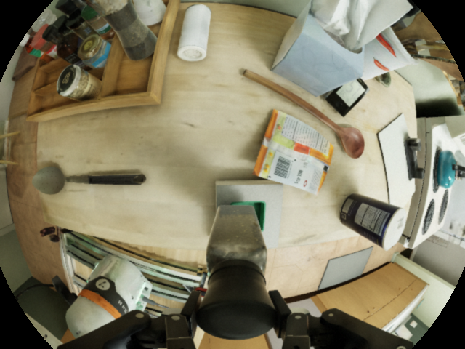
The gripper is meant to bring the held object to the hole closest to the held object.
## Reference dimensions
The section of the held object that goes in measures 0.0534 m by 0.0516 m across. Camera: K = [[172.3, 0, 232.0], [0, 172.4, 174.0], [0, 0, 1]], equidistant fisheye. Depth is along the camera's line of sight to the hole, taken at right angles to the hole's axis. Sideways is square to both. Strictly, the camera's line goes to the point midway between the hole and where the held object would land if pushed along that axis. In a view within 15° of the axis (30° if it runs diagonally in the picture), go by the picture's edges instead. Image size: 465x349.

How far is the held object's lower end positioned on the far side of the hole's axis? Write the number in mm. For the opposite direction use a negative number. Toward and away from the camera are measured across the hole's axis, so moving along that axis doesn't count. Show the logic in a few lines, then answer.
Leading end at (236, 220), hole at (247, 218)
Gap along the axis ≈ 16.8 mm
Pushed straight in, it lands at (234, 216)
Its miss has a component of 6.7 px nearer to the camera
Scale that way ≈ 0.57 px/mm
Offset = 6.7 / 0.57 = 11.8 mm
=> -11.8
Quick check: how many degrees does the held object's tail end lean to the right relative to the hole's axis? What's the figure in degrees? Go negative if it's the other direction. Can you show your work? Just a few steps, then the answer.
Leading end at (236, 220)
50 mm back along its center line: (236, 237)
If it were straight, that would be at (241, 236)
The difference has a component of 5.4 px to the left
At about 0.81 px/mm, that's 5.4 / 0.81 = 6.7 mm
Its tail end leans asin(6.7 / 50) = 8° that way, so its leading end points to the right
=> -8
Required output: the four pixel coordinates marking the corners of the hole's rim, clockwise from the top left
(231, 203), (264, 202), (262, 231), (230, 233)
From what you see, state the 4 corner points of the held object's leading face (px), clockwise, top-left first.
(218, 204), (254, 205), (252, 235), (218, 235)
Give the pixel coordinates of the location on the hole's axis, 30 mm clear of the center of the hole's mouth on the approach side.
(251, 225)
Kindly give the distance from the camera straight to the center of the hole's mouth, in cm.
28.1 cm
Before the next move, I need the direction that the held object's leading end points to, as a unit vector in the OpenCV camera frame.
[0.02, -0.15, 0.99]
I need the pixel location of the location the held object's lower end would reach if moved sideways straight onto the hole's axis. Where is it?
(249, 222)
